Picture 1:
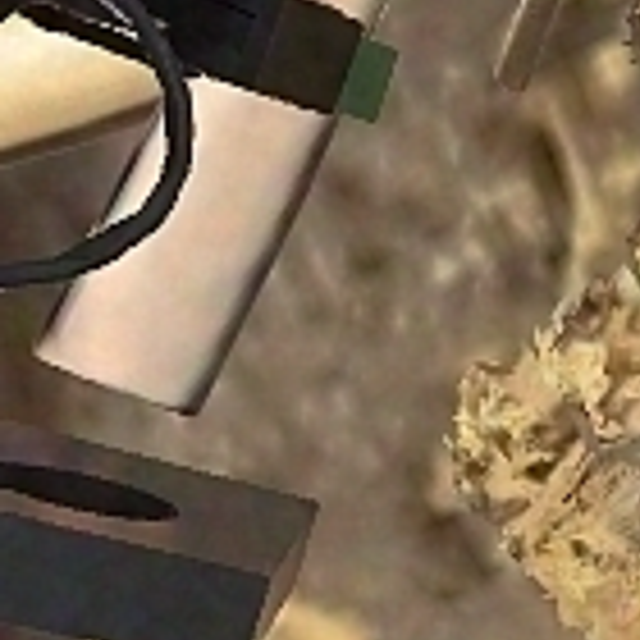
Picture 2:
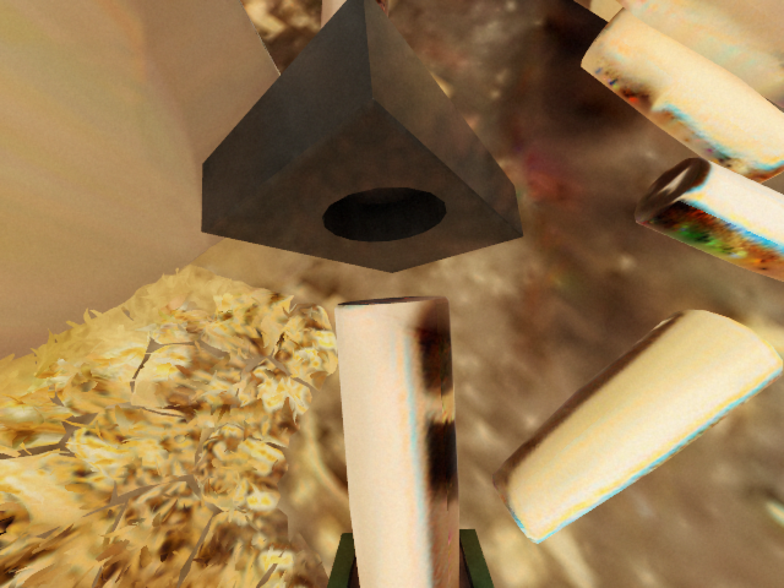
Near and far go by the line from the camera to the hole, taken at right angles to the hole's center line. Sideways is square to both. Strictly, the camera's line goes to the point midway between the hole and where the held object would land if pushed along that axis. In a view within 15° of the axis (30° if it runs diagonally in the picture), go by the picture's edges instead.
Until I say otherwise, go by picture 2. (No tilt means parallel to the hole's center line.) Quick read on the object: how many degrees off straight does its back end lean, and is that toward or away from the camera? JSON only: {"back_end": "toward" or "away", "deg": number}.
{"back_end": "away", "deg": 11}
